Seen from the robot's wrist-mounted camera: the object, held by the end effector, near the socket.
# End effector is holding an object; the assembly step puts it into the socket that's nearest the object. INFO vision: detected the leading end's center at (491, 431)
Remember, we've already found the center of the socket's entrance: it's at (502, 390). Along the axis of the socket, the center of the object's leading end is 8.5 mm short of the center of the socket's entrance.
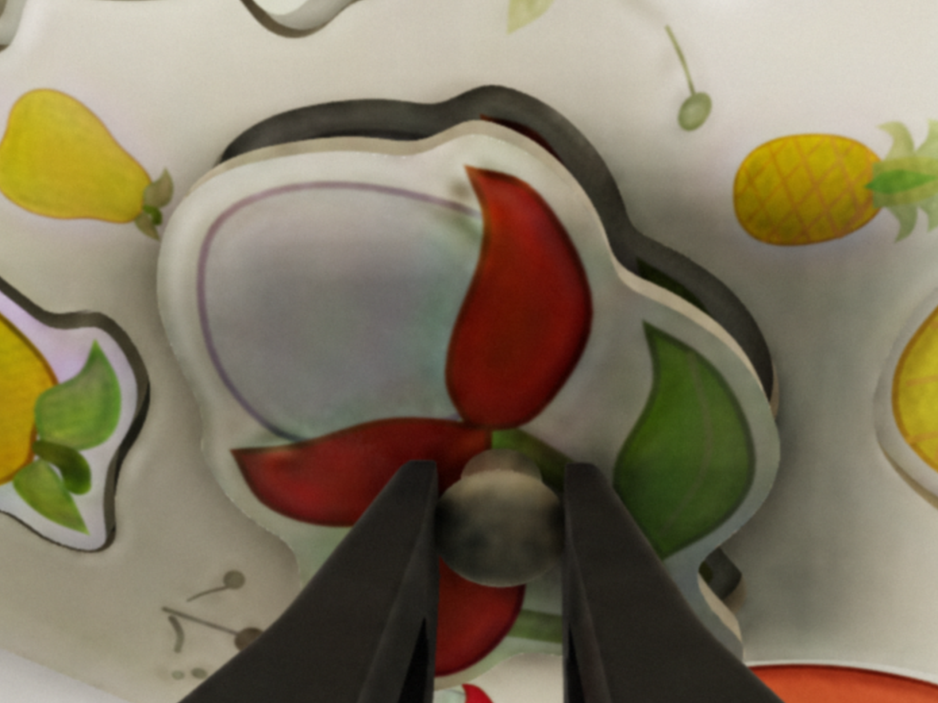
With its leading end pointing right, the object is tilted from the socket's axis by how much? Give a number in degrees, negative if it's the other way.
-1
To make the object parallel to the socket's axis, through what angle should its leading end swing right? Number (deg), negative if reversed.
1
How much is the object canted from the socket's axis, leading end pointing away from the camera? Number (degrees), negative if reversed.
-1
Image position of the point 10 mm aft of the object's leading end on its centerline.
(488, 492)
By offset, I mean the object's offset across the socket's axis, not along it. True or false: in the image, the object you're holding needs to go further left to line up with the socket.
False
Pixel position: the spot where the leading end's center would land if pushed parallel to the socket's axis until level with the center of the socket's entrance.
(494, 387)
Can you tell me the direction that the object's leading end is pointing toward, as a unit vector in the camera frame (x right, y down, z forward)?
[0.00, -0.41, 0.91]
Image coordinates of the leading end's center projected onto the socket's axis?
(498, 434)
